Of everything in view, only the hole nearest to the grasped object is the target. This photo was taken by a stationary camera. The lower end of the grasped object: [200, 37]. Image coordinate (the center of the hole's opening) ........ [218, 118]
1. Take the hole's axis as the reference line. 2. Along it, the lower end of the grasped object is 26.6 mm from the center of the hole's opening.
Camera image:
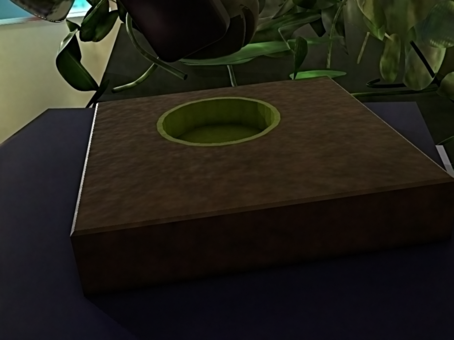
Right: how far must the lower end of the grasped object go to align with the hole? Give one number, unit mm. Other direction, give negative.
3.5

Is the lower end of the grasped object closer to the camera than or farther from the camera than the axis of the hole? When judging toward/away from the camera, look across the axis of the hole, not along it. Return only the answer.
farther

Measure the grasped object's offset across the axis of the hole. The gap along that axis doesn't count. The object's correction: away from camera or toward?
Toward the camera.

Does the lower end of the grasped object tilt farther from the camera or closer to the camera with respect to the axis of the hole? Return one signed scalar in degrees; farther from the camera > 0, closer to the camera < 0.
13

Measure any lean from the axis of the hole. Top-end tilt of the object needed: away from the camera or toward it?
The top end needs tilting 13° away from the camera.
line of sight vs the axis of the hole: 70 deg
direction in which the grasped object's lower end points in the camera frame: [-0.01, 0.78, 0.62]
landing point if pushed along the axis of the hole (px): [207, 116]
